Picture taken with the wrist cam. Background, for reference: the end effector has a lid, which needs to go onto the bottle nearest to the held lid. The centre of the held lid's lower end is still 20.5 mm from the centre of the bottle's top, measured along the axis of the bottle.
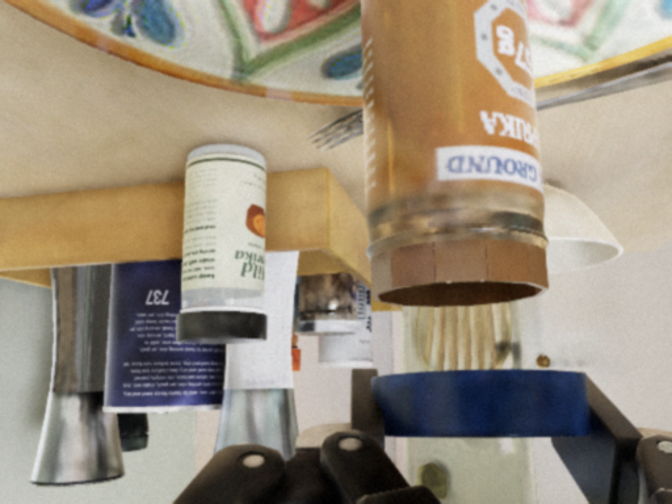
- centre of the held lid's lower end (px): (474, 377)
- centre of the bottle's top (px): (457, 296)
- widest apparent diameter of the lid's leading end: 215 px
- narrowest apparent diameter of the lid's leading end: 14 px
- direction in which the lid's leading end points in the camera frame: [-0.01, -0.96, 0.26]
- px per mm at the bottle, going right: 3.9
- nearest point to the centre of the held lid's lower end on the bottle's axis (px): (462, 377)
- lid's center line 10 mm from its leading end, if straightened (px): (477, 419)
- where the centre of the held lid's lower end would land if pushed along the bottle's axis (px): (469, 294)
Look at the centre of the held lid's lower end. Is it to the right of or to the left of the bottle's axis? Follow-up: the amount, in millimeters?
3 mm right
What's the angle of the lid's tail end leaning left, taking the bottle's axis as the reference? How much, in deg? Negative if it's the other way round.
0
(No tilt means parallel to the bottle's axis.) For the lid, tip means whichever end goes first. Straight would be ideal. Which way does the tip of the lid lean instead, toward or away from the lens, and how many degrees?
Away from the lens, 3°
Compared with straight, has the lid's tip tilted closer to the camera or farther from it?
Farther from the camera.
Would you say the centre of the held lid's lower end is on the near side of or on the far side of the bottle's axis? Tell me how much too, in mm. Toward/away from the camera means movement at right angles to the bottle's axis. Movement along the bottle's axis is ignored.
Can't tell exactly from this view: somewhere between 7 mm to the near side and 4 mm to the far side. I'd look again from closer, or from another side.
